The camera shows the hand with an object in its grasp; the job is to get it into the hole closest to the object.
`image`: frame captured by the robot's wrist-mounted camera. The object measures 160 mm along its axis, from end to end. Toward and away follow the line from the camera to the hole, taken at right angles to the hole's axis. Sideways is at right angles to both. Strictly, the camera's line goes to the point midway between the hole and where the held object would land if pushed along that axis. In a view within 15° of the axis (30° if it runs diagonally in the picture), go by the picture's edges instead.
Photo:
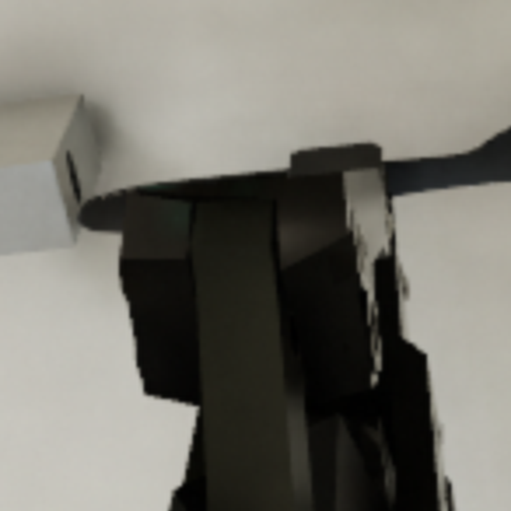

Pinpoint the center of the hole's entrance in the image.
(73, 177)

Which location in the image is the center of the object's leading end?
(78, 217)

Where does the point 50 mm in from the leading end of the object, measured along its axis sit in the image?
(282, 190)

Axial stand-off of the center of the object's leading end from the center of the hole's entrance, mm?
3 mm

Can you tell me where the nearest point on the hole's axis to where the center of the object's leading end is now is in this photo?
(83, 176)

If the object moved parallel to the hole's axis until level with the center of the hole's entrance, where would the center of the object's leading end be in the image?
(68, 218)

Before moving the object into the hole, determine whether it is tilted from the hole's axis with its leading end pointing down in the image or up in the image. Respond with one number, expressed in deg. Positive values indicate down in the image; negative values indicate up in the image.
1

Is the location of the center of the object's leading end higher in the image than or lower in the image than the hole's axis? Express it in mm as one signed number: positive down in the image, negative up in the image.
9

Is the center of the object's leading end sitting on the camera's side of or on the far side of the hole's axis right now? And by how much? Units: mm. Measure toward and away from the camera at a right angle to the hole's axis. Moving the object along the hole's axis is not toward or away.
Unclear from this view: somewhere between 9 mm to the camera's side and 3 mm to the far side. A closer look or another angle would help.
